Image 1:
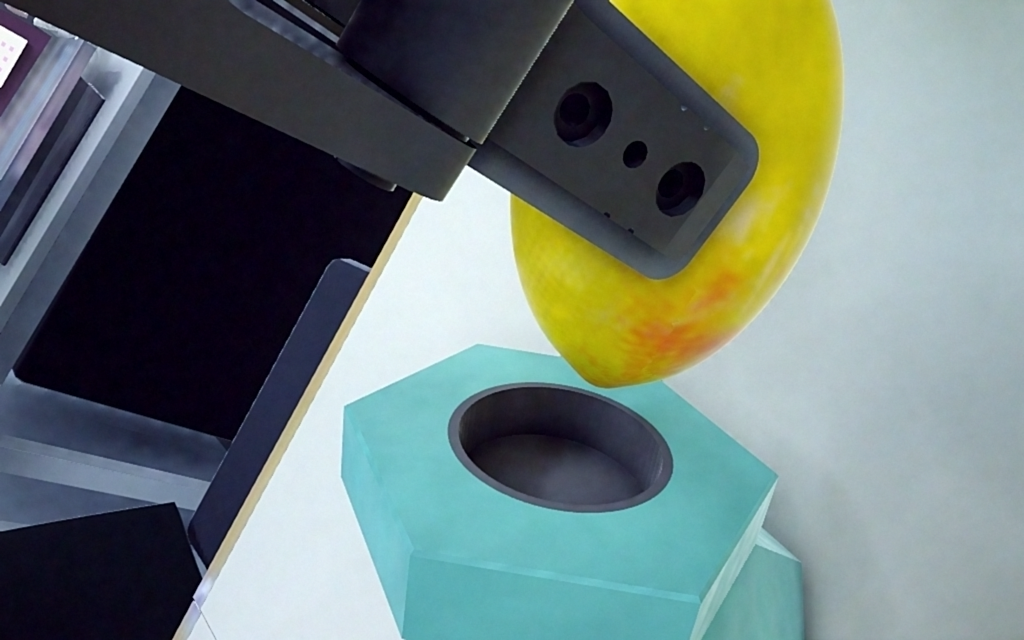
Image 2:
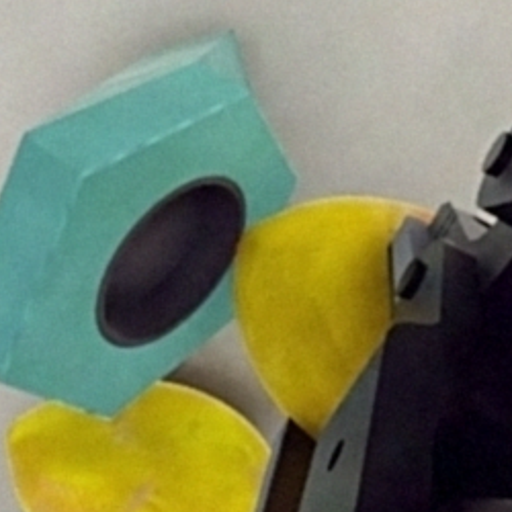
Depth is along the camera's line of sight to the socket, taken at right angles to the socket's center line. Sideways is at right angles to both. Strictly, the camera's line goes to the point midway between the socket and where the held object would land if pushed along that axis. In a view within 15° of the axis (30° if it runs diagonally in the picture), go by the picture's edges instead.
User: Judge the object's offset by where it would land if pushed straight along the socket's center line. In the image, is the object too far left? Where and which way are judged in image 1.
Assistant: No
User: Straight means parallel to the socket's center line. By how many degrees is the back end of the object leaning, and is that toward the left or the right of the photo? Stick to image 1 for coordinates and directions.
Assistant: 6°, toward the right.
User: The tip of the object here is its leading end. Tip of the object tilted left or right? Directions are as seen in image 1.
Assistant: Left
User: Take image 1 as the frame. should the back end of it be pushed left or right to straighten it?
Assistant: left
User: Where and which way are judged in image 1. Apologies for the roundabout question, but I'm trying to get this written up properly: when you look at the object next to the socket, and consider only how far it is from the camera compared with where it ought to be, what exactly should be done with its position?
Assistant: Move it closer to the camera
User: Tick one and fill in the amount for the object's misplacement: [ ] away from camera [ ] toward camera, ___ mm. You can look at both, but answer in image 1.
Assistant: Away from camera, 13 mm
